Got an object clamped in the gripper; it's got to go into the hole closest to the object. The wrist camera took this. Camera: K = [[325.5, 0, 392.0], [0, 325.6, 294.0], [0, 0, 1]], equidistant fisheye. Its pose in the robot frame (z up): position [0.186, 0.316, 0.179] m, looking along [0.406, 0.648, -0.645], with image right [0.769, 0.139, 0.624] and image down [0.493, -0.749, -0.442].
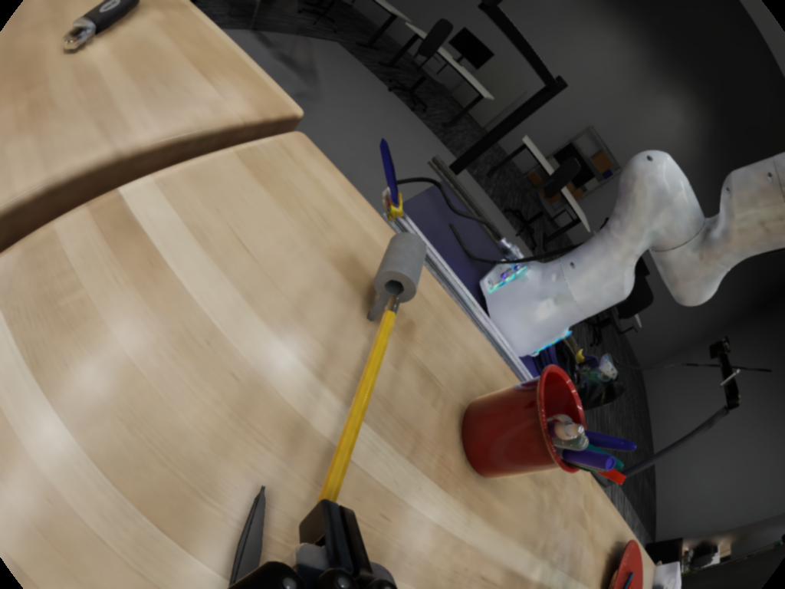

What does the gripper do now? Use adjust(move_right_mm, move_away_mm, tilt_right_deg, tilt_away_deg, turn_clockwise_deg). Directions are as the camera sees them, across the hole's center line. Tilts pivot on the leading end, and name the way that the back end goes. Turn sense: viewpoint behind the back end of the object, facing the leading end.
adjust(-2.8, 2.3, 1, 1, 0)
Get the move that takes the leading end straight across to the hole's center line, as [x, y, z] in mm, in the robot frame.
[-1.4, 0.2, -3.3]
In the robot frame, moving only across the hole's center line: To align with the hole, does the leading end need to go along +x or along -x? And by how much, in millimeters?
1.4 mm -x
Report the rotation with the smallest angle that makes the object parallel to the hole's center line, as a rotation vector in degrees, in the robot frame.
[1, 0, 1]
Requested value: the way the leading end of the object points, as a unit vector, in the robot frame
[0.14, 0.99, -0.01]
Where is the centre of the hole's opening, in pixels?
[394, 287]
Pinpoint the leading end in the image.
[395, 298]
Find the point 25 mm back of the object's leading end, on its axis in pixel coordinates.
[385, 327]
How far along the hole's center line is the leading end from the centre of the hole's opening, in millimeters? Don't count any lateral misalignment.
11.0 mm
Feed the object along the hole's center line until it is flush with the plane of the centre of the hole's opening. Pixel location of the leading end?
[399, 286]
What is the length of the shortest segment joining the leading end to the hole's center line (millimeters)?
3.6
